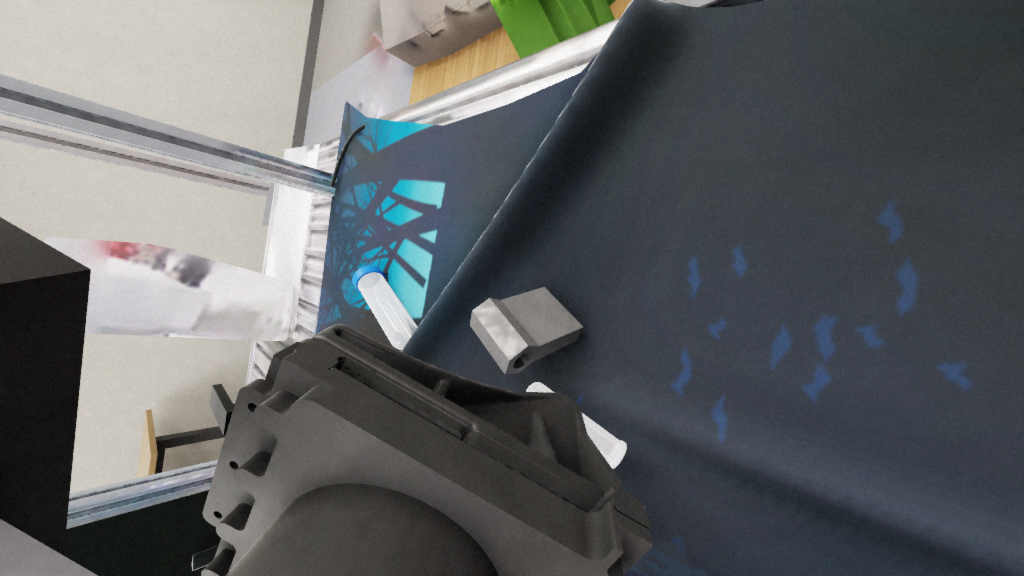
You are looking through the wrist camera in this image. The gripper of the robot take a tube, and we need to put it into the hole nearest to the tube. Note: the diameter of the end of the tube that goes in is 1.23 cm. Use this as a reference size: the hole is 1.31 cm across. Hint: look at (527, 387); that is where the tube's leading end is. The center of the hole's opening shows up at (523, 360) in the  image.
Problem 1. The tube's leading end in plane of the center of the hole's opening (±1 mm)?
No
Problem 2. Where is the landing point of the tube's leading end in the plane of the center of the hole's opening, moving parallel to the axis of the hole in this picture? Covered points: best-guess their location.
(513, 367)
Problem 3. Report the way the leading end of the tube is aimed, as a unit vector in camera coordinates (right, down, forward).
[-0.81, -0.54, 0.23]
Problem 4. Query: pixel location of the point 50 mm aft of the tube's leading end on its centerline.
(611, 450)
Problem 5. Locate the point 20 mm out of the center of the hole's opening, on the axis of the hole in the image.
(545, 389)
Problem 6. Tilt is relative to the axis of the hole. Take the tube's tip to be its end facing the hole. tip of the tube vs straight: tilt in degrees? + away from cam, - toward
-17.1°
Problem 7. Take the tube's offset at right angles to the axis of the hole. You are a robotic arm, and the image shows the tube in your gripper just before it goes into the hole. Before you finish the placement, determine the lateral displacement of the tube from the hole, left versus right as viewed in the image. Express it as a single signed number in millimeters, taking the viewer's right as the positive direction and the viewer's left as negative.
-6.8 mm
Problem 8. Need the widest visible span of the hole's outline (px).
24 px
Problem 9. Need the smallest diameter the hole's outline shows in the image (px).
9 px
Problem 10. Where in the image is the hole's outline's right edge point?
(532, 352)
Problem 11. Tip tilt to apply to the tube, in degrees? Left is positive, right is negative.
-16.7°
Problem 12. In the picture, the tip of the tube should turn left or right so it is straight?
right
